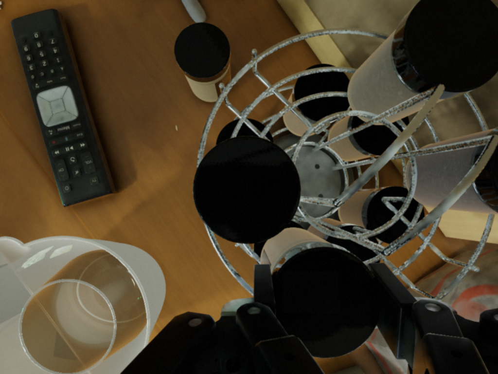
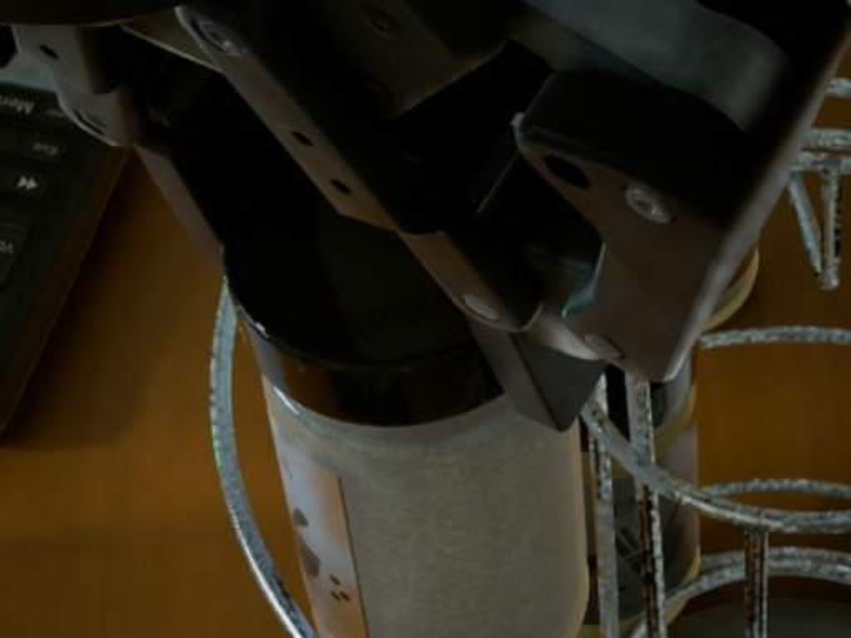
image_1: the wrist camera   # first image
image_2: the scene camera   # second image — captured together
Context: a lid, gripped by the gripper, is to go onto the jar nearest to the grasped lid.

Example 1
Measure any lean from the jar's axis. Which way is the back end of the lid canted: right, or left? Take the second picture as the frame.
It's canted left.
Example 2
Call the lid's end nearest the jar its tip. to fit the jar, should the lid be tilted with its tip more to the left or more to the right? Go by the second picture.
left
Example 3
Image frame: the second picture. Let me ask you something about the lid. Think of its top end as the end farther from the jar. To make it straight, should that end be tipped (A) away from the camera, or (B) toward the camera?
B
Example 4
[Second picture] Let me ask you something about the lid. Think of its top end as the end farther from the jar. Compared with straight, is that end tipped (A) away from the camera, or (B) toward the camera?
A
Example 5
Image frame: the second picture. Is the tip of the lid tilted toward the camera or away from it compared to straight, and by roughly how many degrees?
Toward the camera, 2°
